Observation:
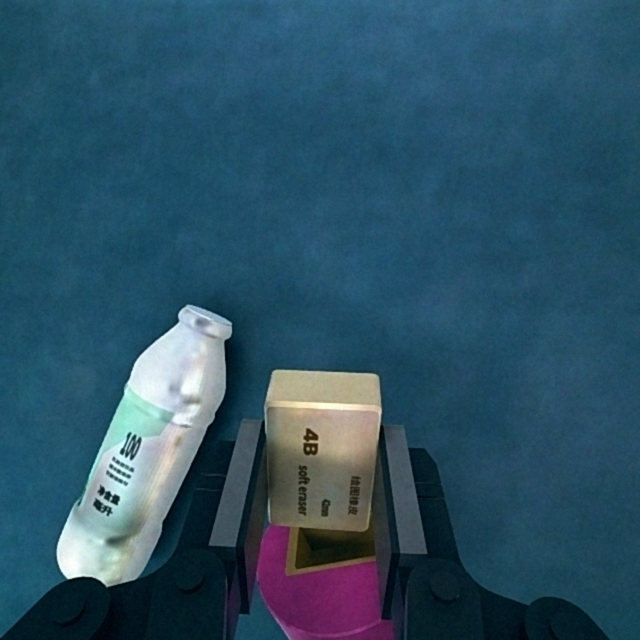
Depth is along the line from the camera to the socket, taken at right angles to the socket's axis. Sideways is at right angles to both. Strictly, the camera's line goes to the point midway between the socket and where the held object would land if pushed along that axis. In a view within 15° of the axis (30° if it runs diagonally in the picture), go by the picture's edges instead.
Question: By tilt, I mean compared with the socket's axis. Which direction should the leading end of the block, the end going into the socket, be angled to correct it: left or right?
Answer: right

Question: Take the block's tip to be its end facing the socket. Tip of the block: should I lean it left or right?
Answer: Right.

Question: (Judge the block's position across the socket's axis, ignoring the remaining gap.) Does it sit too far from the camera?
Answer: No.

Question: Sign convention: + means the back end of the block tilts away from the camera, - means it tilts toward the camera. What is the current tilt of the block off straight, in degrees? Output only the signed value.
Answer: -9

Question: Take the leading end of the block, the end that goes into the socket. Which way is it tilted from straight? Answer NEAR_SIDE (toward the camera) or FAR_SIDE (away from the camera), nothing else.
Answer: FAR_SIDE
